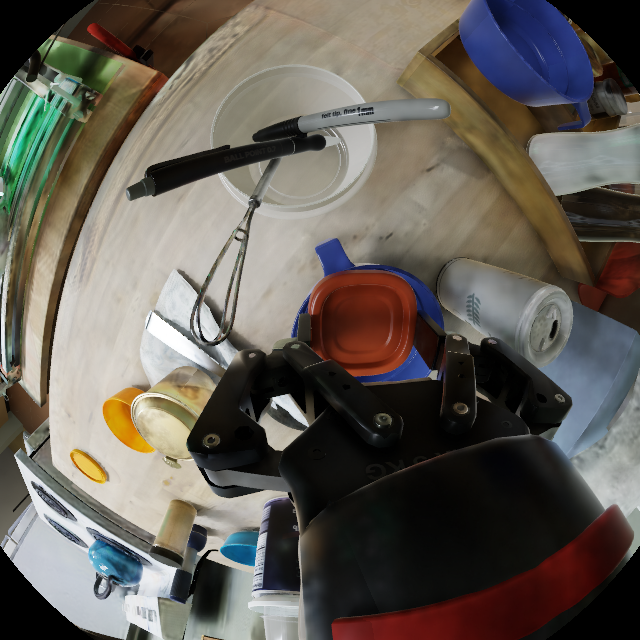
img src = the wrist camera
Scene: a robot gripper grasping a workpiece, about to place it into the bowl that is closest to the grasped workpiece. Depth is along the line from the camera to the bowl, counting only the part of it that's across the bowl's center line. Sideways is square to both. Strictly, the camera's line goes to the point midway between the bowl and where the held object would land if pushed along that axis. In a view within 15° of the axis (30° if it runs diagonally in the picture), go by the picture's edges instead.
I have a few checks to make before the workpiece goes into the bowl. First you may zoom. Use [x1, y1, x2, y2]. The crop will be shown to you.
[200, 180, 490, 470]
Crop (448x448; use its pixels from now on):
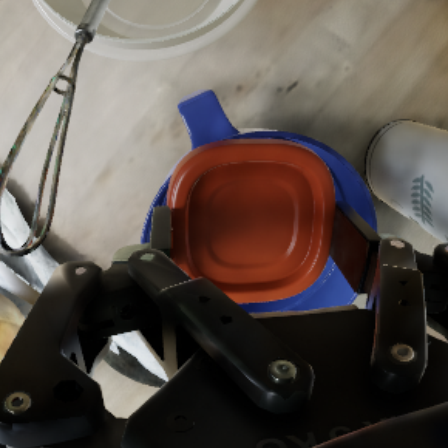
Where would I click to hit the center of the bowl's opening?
(265, 256)
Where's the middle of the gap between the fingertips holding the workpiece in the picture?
(248, 220)
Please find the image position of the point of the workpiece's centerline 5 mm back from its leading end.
(253, 226)
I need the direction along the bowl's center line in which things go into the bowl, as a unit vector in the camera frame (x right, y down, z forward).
[-0.03, -0.34, 0.94]
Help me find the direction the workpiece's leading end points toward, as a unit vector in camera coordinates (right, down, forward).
[-0.04, -0.33, 0.94]
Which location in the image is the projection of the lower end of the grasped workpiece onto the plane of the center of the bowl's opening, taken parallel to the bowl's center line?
(250, 220)
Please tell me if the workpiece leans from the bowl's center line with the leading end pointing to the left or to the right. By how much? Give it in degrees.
0.6° left
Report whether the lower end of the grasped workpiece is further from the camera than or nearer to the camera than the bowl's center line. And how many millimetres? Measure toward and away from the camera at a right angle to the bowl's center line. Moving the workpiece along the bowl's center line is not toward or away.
18 mm nearer
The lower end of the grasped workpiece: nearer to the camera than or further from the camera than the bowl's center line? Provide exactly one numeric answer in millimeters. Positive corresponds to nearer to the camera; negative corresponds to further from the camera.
18
